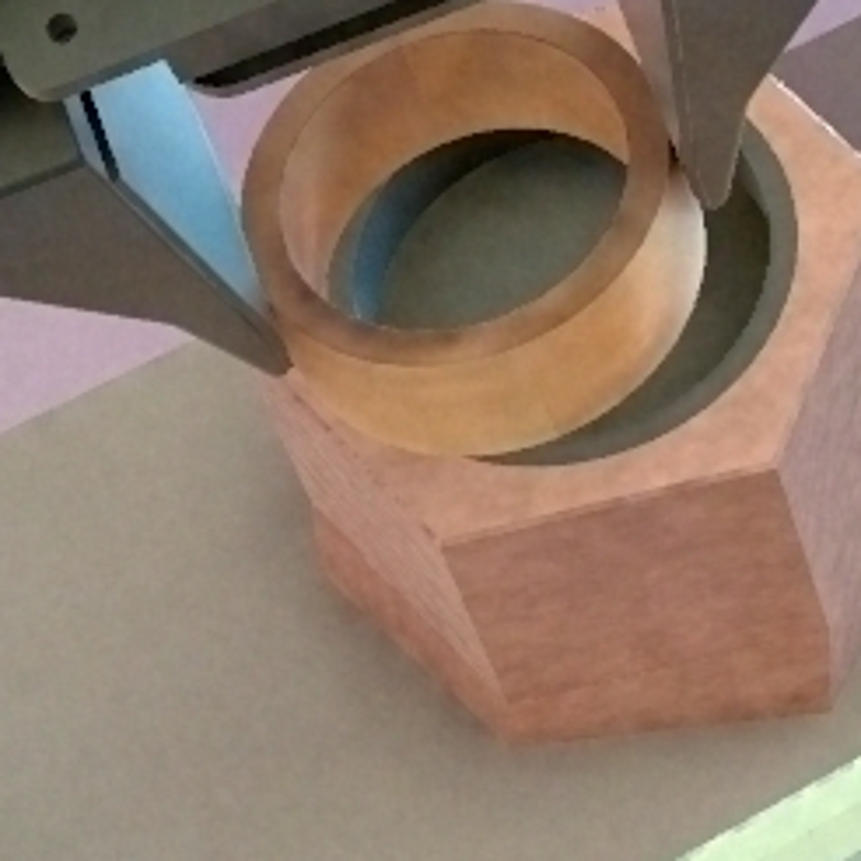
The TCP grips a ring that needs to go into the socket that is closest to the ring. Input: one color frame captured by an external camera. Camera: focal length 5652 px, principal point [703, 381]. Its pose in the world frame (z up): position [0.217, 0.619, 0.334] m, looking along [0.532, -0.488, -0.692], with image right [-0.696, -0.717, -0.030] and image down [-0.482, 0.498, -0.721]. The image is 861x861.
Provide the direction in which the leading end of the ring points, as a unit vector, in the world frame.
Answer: [0.04, -0.29, -0.96]

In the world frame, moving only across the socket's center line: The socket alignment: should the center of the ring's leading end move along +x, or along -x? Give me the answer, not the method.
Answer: +x

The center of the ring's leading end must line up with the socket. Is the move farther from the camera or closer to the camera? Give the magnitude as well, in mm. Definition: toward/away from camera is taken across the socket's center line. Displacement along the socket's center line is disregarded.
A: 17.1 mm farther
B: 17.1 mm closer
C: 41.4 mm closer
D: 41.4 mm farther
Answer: A

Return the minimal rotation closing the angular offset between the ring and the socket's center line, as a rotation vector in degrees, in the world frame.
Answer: [0, -3, 1]

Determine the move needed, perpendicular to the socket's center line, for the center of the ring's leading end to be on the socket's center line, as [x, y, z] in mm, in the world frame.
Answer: [12.0, -13.0, 4.9]

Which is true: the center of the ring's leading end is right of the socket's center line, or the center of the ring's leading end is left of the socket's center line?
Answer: Left

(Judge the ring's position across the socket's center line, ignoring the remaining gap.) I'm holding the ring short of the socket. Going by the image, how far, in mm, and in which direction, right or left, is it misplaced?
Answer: 6.5 mm, left
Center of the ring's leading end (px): [493, 272]
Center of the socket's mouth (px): [560, 258]
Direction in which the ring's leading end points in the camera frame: [0.21, 0.53, 0.82]
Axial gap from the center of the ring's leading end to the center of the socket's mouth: 27.0 mm
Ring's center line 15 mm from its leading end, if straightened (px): [460, 186]
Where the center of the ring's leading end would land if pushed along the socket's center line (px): [550, 417]
